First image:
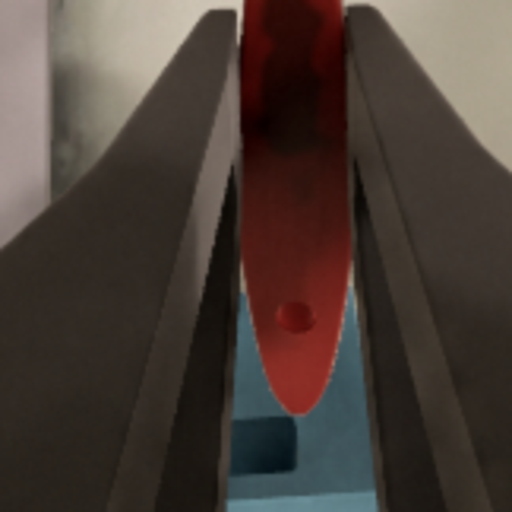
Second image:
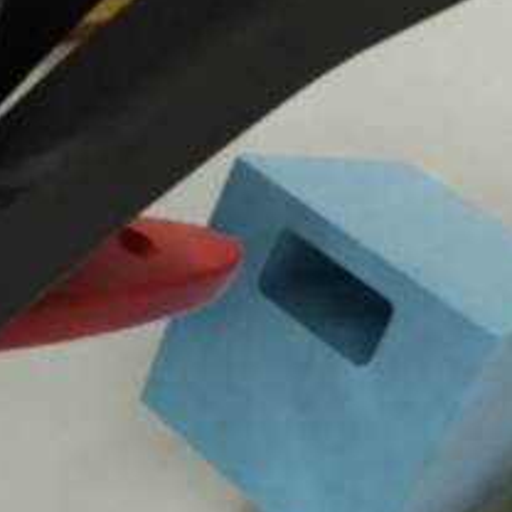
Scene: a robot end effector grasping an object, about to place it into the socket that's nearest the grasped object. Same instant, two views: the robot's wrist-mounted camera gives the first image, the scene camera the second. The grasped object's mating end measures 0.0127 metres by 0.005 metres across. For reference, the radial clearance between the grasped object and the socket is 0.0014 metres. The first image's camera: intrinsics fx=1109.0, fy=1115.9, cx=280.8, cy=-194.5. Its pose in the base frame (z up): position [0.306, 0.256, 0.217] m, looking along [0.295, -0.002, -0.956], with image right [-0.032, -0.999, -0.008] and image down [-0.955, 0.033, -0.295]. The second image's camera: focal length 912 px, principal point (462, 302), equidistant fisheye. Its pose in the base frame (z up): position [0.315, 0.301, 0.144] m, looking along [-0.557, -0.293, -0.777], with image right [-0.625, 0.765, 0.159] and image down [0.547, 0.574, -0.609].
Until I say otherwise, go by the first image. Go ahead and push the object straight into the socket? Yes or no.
No. Tilt the object's rear end 3 degrees further from the camera, pivoting on its leading end. Roll it 7 degrees anticlockwise, as seen from its rear end. Move the object 8.0 mm to the left. Then push it straight in.

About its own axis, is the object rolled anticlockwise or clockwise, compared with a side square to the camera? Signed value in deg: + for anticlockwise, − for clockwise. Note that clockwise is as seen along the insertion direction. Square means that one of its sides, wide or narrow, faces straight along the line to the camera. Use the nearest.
-4
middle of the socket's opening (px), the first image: (231, 447)
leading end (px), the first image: (298, 400)
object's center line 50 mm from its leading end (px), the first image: (292, 16)
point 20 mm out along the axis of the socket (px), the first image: (223, 303)
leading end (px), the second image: (229, 261)
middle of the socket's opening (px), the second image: (322, 297)
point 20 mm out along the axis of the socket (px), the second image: (186, 322)
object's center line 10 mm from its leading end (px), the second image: (160, 264)
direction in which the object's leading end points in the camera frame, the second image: [0.41, -0.06, 0.91]
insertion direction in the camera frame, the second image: [0.43, -0.11, 0.90]
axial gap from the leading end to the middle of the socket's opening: 5.7 mm
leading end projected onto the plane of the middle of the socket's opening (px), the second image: (265, 257)
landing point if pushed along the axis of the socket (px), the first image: (300, 440)
